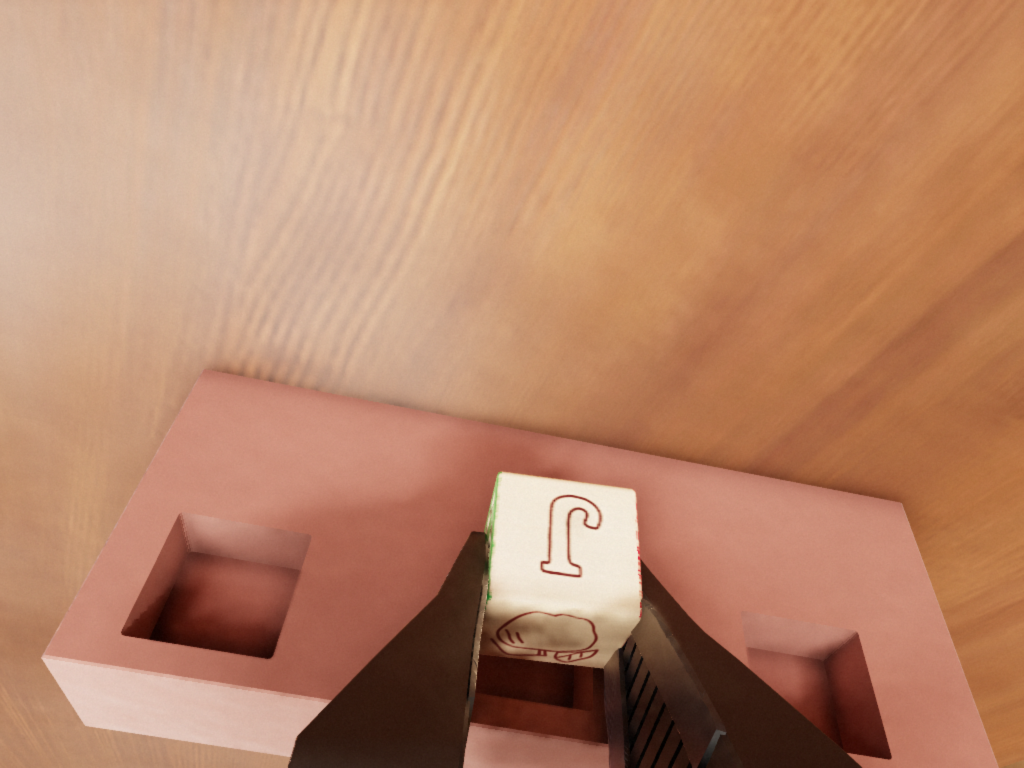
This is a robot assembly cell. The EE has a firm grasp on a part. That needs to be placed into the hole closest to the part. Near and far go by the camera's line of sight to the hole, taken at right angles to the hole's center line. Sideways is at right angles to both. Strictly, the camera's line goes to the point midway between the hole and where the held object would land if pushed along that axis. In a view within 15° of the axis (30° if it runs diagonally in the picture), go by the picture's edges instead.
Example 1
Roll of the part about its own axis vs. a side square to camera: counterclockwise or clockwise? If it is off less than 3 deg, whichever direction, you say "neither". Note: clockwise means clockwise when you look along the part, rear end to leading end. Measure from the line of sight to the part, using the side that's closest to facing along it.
counterclockwise

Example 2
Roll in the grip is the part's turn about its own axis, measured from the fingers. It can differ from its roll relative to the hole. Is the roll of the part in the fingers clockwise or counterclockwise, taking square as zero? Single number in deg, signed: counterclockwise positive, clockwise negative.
1

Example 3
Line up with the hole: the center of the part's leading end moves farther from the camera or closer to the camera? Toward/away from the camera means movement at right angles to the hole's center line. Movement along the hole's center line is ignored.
closer

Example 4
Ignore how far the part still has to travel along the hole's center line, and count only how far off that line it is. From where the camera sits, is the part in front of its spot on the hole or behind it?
behind

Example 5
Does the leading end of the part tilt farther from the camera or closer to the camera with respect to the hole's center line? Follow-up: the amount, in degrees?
4 deg farther

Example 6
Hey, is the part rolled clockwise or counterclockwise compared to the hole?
counterclockwise

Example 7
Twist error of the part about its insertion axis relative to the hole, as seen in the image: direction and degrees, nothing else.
counterclockwise 2°

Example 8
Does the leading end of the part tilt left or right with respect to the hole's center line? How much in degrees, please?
1 deg right
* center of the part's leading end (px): x=541, y=599
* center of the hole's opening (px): x=527, y=632
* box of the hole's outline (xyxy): [450, 562, 593, 711]
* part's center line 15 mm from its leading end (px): x=553, y=570
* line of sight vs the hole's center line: 28 deg
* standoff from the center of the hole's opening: 3.8 mm
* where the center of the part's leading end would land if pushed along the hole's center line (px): x=538, y=607
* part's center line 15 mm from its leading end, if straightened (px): x=556, y=566
